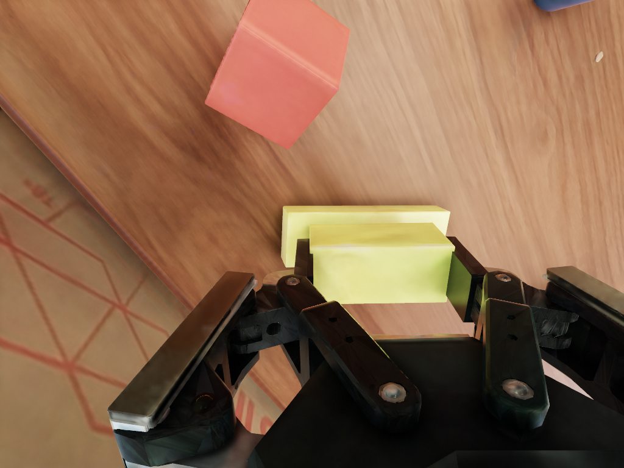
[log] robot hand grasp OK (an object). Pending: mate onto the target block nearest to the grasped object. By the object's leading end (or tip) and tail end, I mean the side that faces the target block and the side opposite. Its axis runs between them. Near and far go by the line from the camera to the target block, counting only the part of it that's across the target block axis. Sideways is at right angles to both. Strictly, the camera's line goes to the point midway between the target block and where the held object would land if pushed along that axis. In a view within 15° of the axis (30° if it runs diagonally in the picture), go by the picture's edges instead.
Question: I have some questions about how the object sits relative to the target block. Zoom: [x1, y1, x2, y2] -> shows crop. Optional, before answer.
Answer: [250, 50, 540, 340]
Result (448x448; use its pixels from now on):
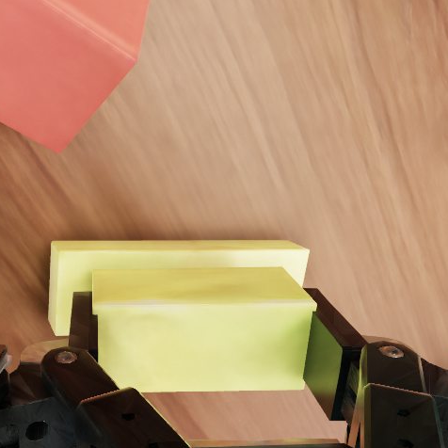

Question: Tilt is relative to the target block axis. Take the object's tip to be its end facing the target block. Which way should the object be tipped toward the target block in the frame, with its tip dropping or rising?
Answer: dropping

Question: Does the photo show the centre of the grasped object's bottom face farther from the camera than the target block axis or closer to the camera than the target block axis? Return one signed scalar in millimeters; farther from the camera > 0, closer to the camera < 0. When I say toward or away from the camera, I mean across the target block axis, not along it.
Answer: -1.8

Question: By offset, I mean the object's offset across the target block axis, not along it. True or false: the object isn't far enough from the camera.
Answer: True

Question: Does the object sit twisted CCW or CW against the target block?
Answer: It sits twisted 5° CCW.

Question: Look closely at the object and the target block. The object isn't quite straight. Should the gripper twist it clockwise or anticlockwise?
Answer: clockwise

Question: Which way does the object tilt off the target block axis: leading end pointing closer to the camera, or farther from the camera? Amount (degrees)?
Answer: Farther, 8 degrees

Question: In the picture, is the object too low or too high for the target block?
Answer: It's too low in the picture.

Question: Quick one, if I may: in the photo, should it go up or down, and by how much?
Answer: Up, 3.9 mm

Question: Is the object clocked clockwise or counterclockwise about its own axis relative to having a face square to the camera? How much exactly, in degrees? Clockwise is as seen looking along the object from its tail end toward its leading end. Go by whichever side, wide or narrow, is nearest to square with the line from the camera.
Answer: Clockwise, 20 degrees
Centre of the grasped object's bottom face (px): [185, 306]
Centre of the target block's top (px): [187, 291]
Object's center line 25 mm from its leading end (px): [199, 344]
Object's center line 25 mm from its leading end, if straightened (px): [220, 339]
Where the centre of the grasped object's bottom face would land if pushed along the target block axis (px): [175, 297]
